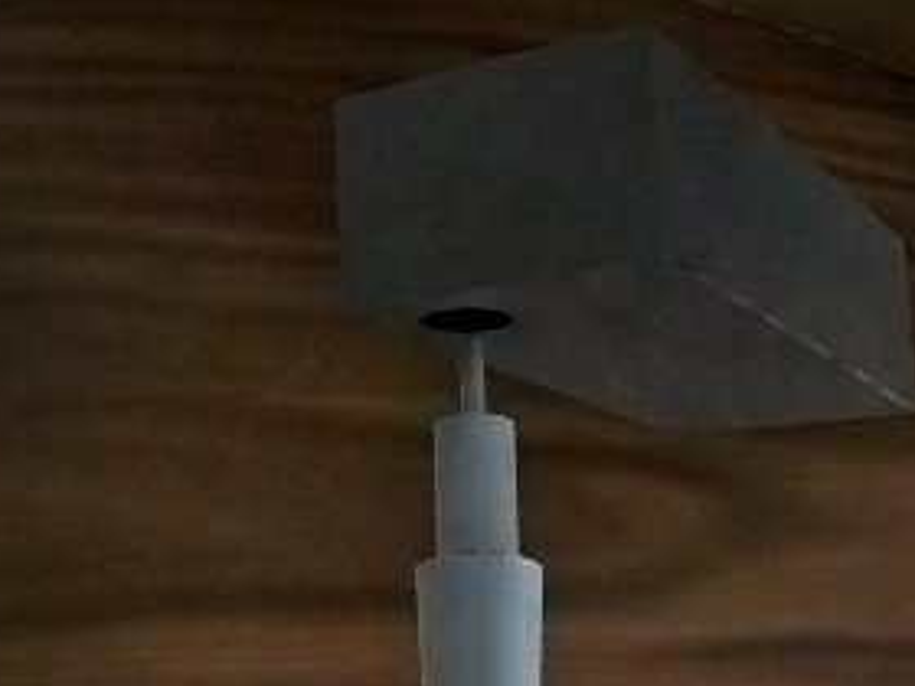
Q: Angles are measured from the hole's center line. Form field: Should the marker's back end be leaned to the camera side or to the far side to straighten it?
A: The back end should be leaned 6° to the far side.
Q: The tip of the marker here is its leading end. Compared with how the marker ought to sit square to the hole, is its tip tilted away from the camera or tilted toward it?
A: Away from the camera
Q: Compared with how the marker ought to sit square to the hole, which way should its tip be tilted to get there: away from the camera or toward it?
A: Toward it
